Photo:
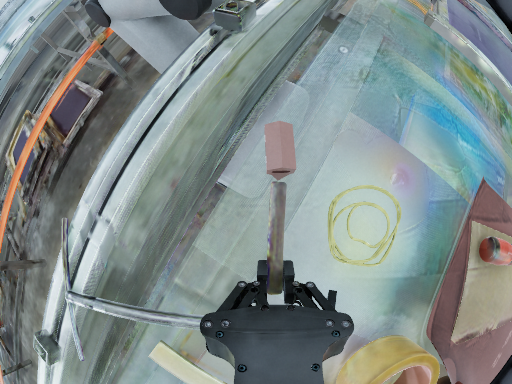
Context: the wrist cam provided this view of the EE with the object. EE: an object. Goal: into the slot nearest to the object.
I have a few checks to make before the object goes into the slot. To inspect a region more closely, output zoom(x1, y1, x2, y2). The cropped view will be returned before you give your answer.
zoom(210, 150, 310, 250)
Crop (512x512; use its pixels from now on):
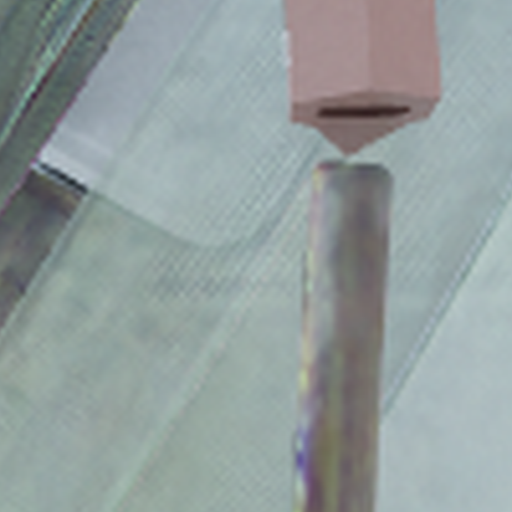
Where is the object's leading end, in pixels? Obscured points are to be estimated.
(351, 163)
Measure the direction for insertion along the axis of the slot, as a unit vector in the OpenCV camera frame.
[-0.03, -0.99, 0.16]
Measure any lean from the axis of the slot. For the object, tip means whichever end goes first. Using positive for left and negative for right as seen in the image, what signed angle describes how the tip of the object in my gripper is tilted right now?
-4.3°
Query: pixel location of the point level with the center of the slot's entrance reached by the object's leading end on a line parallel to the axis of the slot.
(348, 115)
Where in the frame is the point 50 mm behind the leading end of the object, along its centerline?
(340, 486)
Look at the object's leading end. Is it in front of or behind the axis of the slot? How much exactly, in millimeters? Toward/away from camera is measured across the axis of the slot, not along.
Hard to tell from this view: somewhere between 2.0 mm in front and 12.0 mm behind. I'd look again from closer, or from another side.
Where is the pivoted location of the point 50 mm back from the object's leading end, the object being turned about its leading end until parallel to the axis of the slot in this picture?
(365, 487)
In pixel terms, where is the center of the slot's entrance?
(363, 111)
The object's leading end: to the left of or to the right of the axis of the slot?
left
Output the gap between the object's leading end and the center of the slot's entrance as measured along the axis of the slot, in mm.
7.7 mm
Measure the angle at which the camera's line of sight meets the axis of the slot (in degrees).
75.9°
